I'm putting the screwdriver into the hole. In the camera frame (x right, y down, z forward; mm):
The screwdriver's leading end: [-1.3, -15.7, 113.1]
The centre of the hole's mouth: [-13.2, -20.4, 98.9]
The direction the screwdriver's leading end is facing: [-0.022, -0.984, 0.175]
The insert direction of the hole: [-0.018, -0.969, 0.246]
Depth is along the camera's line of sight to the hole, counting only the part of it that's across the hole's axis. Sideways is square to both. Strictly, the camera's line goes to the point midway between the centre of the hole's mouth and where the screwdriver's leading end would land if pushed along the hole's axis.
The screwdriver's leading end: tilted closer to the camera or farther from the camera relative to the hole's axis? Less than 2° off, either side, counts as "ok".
Closer

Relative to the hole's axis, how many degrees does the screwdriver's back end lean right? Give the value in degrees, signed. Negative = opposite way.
0

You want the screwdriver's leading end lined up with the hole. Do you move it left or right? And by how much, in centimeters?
Left, 1.29 cm

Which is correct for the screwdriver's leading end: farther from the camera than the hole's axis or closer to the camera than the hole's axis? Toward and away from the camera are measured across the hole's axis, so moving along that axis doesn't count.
Farther
